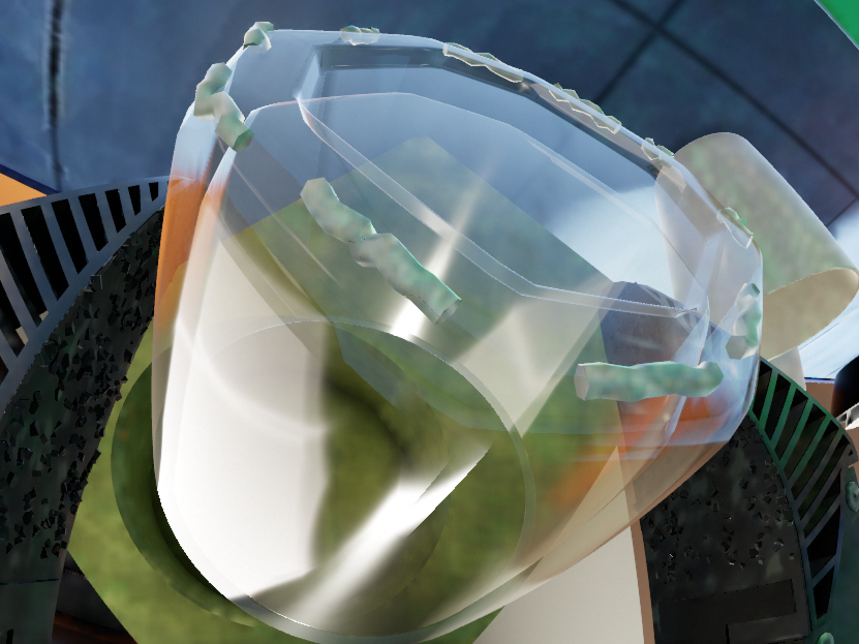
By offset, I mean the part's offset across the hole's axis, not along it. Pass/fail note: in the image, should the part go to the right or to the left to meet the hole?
To the left
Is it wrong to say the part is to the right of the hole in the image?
No
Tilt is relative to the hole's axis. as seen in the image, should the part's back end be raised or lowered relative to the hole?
it should be lowered.
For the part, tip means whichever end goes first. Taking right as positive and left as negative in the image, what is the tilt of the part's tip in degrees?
-6°
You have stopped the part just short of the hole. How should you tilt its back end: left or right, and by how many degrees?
Left, 6°
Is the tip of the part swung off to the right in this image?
No.
